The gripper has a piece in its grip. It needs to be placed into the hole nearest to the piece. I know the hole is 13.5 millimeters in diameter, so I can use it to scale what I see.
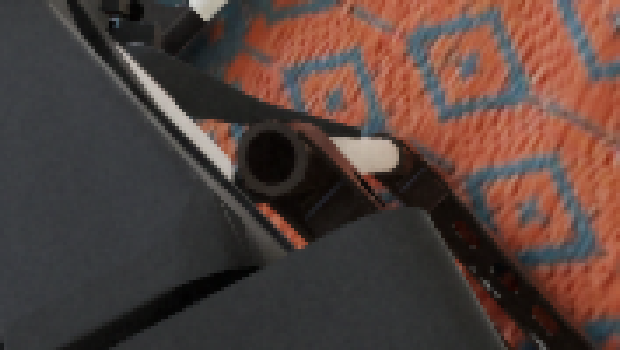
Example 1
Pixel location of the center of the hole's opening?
[270, 157]
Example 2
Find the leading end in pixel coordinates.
[206, 175]
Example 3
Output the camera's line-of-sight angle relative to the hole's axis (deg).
16 degrees
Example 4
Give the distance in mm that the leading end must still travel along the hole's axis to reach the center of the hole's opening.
Unclear at this size: about 11 to 36 mm. A closer look would settle it.
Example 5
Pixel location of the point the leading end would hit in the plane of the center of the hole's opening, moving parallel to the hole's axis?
[240, 173]
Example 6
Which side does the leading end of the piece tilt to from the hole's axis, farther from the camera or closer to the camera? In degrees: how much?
Hard to tell from this view: somewhere between 46 degrees closer and 12 degrees farther. I'd look again from closer, or from another side.
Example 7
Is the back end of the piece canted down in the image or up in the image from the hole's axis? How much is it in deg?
Hard to tell from this view: probably between 58 degrees up and 1 degree up. I'd look again from closer, or from another side.
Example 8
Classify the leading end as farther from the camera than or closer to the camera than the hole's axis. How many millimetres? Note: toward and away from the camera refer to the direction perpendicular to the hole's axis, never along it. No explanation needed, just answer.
farther, 8.7 mm
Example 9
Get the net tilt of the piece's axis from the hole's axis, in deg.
19 degrees
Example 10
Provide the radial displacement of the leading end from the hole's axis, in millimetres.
9.4 mm
